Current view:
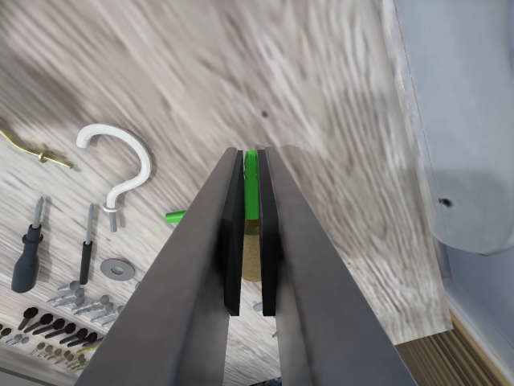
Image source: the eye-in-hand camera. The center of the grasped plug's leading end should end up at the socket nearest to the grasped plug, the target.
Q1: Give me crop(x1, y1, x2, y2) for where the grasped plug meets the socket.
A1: crop(180, 130, 330, 280)
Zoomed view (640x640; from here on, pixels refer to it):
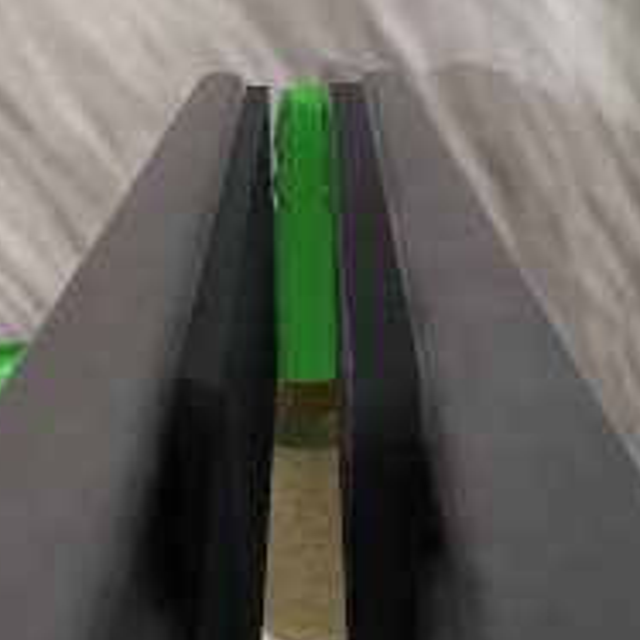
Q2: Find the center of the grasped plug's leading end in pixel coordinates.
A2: (310, 373)
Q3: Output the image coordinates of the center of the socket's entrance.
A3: (312, 393)
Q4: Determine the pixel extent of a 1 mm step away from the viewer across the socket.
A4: 6.0
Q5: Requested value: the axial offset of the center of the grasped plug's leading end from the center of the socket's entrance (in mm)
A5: 6.0 mm
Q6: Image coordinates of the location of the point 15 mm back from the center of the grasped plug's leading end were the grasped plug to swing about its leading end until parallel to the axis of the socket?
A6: (305, 243)
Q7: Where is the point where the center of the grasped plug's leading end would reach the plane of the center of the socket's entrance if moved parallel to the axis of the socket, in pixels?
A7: (311, 419)
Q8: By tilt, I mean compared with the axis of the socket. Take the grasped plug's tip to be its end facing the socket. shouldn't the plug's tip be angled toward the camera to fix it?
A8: no
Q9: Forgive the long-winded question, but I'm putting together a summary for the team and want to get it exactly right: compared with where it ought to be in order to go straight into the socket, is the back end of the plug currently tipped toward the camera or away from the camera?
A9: Away
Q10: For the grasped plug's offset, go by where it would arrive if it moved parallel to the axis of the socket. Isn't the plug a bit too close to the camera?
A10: Yes
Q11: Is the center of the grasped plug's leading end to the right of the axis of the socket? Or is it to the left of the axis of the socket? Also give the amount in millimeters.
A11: left, 0.2 mm
